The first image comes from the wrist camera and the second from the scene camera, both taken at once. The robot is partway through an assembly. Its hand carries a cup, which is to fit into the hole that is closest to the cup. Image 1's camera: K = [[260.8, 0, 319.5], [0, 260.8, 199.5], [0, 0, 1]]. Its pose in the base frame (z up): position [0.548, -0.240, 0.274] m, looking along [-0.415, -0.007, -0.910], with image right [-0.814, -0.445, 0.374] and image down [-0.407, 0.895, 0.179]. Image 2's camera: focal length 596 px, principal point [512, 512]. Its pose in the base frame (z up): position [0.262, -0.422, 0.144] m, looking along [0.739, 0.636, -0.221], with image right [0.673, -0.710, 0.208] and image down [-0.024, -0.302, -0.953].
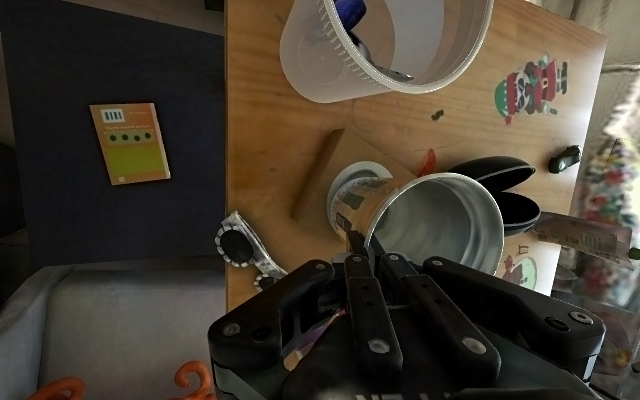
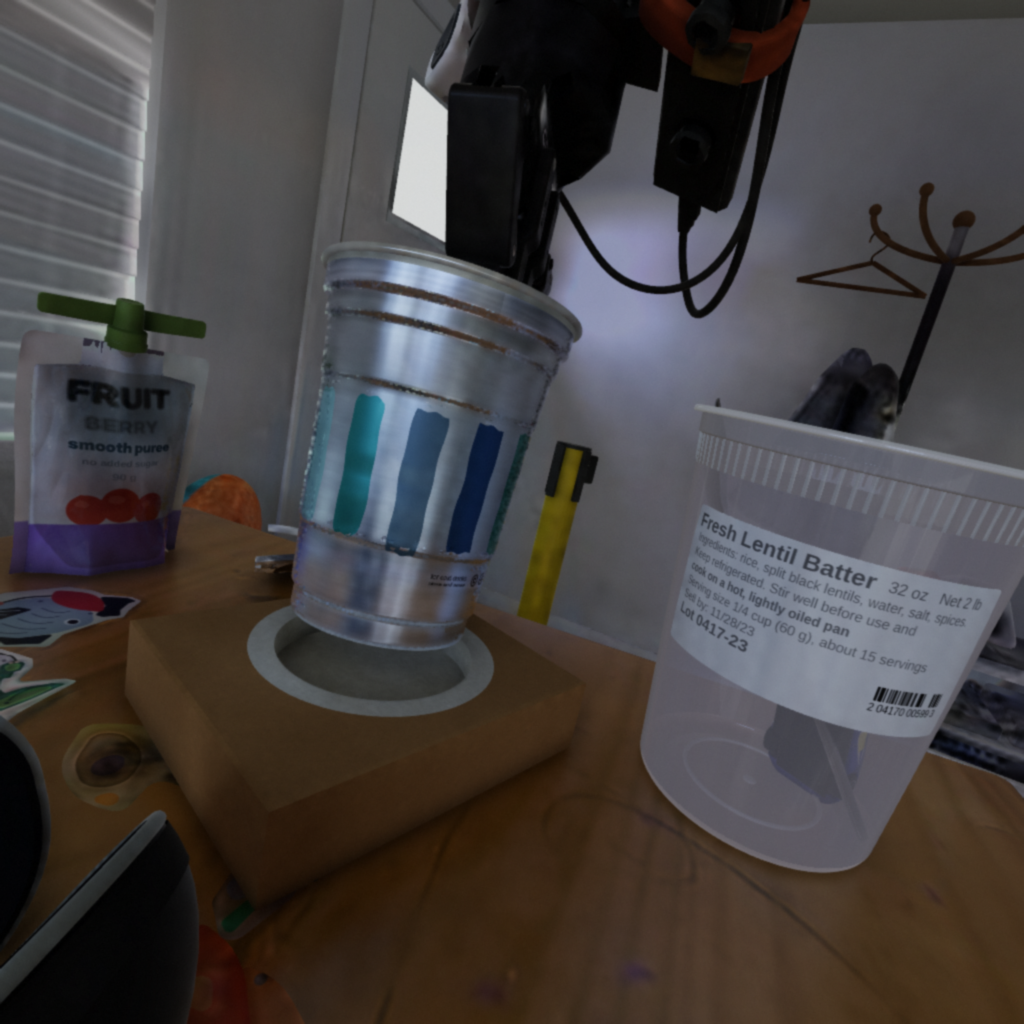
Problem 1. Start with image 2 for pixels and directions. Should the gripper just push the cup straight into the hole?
No. Tilt the cup's tail end 3.5 degrees to the left and 8.1 degrees nearer to the camera, pivoting on its leading end. Shift the cup 9.8 mm nearer to the camera. Then slide it straight in.

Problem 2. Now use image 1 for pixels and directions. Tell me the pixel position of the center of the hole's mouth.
[364, 202]

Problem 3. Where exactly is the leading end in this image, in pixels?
[360, 208]

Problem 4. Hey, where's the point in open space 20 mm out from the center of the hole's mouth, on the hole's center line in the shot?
[374, 206]

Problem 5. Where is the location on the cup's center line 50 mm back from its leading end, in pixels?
[382, 221]

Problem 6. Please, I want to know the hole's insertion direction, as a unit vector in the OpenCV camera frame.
[-0.37, -0.18, 0.91]

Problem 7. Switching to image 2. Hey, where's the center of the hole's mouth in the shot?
[377, 646]

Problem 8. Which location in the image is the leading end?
[378, 618]

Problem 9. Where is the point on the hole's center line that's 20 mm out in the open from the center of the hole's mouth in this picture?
[385, 596]

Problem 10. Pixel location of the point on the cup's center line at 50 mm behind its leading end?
[409, 492]

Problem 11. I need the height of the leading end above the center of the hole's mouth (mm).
6.6 mm

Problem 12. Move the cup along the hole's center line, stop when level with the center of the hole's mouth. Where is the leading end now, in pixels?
[376, 634]

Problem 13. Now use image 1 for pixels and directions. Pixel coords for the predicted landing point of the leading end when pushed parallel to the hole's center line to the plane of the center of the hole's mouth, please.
[357, 207]
